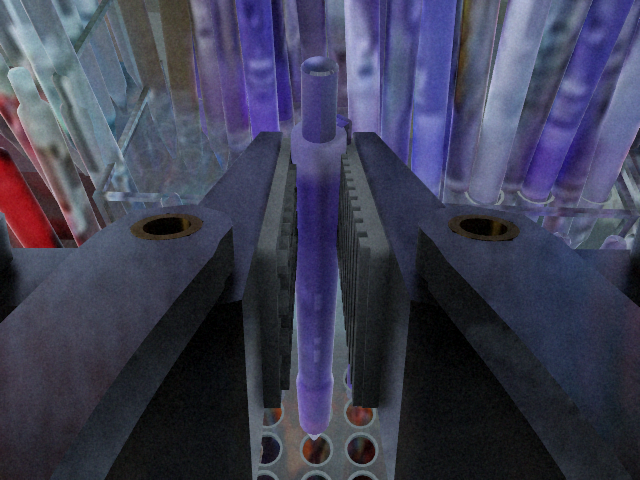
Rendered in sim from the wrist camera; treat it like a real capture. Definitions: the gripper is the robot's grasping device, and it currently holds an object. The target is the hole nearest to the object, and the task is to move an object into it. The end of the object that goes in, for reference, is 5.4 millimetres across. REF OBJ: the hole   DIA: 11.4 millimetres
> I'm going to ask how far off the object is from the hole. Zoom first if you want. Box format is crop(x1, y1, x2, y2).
crop(270, 380, 370, 480)
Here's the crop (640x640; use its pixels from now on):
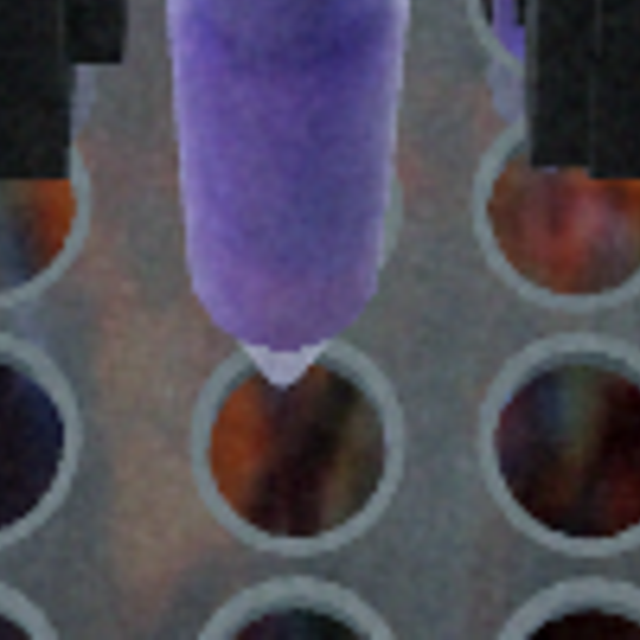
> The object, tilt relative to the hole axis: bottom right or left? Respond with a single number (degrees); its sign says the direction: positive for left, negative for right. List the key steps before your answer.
Bottom at (282, 376)
30 mm back along its center line: (286, 135)
If it were straight, that would be at (277, 181)
The difference has a component of 10.0 px right
At about 19.98 px/mm, that's 10.0 / 19.98 = 0.5 mm
Its top leans asin(0.5 / 30) = 1° that way, so its bottom points left
Answer: 1
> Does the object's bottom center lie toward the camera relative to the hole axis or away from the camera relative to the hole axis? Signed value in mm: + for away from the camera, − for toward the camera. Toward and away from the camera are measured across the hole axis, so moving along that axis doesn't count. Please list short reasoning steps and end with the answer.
Bottom at (282, 376), hole at (297, 440)
Gap along the axis ≈ 24.0 mm
Pushed straight in, it lands at (286, 500)
Its miss has a component of 59.0 px toward the camera
Scale that way ≈ 16.51 px/mm
Offset = 59.0 / 16.51 = 3.6 mm
Answer: -3.6
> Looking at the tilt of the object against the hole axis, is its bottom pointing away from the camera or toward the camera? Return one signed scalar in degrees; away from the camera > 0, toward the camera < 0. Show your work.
If it were straight, the object would be seen about 18° from end-on
It's seen about 22° from end-on
Its top leans 22 - 18 = 4° away from the camera, so its bottom points toward the camera
Answer: -4
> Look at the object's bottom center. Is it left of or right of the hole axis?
left
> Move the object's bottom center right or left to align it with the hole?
right
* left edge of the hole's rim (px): (205, 443)
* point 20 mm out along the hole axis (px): (295, 335)
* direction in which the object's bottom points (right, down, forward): [-0.01, 0.69, 0.73]
